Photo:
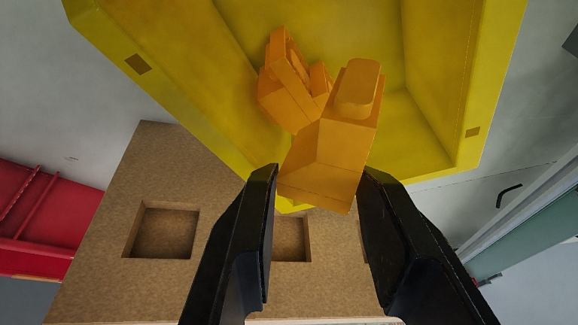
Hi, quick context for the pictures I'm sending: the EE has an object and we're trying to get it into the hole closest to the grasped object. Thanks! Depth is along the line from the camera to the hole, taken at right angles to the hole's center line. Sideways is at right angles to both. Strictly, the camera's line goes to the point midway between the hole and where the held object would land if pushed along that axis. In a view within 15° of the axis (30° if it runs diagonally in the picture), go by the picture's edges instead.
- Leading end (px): [320, 177]
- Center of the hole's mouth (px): [283, 233]
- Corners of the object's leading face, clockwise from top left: [298, 147], [359, 161], [347, 216], [276, 195]
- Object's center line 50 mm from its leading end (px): [333, 75]
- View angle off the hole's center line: 24 degrees
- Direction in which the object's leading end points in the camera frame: [0.02, 0.65, 0.76]
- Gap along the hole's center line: 69.8 mm
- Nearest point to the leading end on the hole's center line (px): [314, 175]
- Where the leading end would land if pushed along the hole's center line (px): [287, 234]
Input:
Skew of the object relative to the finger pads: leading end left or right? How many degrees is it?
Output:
Right, 1 degree
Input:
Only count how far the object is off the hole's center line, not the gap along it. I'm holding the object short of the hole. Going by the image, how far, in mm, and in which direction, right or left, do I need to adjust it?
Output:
2.9 mm, left
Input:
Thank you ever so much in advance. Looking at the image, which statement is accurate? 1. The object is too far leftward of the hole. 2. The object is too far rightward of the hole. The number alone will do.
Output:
2
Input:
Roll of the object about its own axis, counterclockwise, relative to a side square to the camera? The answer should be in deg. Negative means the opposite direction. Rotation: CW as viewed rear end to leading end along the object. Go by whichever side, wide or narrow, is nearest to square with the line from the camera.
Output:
-9
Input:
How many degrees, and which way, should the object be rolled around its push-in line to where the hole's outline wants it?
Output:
22° counterclockwise.
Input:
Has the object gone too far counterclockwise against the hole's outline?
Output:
No
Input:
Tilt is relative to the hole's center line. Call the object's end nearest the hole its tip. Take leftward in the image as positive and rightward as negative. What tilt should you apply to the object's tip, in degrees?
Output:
14°
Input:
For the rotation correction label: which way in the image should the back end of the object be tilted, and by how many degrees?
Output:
Right, 14°
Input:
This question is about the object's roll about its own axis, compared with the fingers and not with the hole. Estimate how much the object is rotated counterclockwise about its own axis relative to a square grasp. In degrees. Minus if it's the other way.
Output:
-18
